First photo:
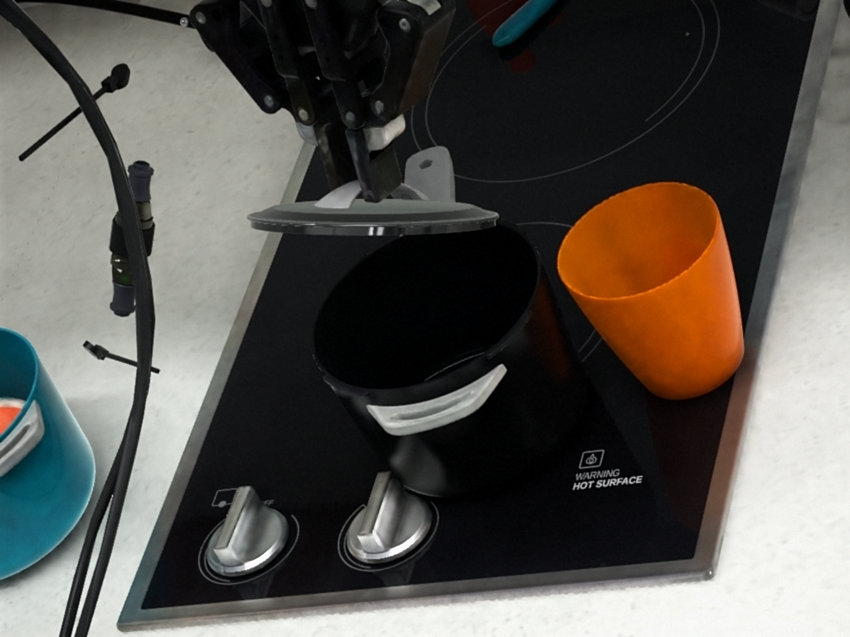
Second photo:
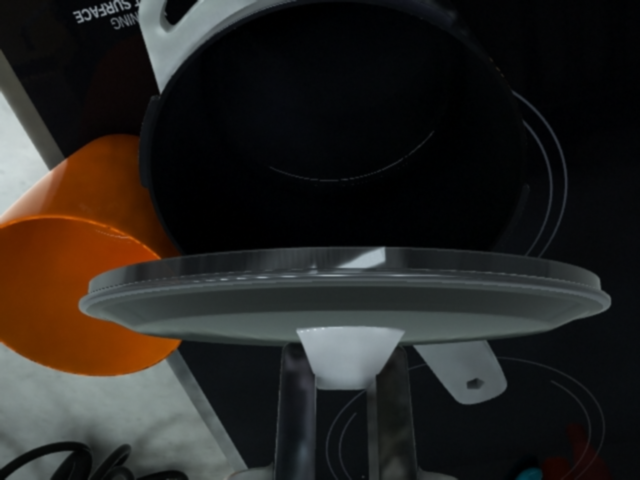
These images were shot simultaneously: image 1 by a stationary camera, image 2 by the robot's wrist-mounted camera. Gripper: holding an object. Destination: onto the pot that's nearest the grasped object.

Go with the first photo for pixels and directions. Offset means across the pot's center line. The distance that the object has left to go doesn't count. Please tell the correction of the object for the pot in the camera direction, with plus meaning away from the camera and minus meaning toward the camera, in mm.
+4.0 mm
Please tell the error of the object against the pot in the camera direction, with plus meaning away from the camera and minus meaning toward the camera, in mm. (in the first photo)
-4.0 mm
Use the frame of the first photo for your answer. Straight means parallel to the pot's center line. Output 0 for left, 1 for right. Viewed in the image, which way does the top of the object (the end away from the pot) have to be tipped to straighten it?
0
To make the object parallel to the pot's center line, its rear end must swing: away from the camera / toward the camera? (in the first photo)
toward
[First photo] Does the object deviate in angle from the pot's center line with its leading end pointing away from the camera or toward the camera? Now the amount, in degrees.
toward, 30°
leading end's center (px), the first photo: (372, 225)
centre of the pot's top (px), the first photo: (424, 302)
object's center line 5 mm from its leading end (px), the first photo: (372, 214)
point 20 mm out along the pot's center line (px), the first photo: (408, 271)
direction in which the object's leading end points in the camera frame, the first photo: [0.00, 0.99, 0.11]
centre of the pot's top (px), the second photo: (335, 187)
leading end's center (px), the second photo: (341, 296)
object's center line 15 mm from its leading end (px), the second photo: (341, 362)
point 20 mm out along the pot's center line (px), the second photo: (336, 227)
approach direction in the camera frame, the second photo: [0.00, -0.62, 0.79]
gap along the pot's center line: 54.5 mm
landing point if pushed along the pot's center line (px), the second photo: (337, 170)
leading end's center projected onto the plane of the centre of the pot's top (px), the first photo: (418, 312)
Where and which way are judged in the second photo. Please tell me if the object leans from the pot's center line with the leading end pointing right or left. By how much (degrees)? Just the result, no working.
right, 1°
